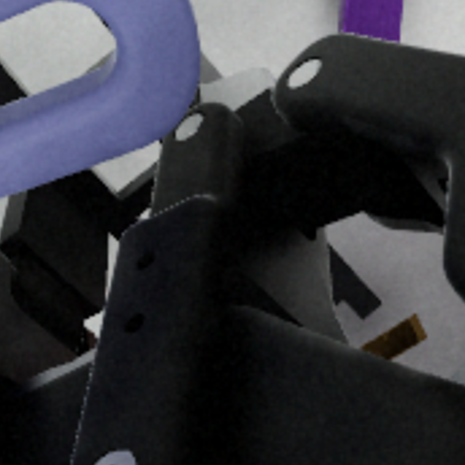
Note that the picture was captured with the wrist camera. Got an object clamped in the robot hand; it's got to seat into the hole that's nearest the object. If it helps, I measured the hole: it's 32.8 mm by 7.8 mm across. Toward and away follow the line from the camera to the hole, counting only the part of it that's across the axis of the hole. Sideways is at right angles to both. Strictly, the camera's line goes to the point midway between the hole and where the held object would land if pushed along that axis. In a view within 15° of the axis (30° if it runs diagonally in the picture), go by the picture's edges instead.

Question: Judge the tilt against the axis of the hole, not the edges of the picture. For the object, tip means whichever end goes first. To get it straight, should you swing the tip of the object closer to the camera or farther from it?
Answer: farther
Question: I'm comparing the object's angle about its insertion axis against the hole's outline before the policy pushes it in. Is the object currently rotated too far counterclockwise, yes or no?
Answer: Yes.
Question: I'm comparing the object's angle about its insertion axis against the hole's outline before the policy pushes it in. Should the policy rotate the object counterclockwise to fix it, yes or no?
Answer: No.
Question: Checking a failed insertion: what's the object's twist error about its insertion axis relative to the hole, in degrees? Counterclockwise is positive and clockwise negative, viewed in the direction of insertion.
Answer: 15°
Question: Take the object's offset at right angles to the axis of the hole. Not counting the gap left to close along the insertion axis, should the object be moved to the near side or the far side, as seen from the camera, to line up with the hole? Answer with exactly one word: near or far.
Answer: near
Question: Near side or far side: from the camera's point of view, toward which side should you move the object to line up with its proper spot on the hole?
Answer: Near side
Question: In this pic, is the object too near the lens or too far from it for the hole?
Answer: Too far
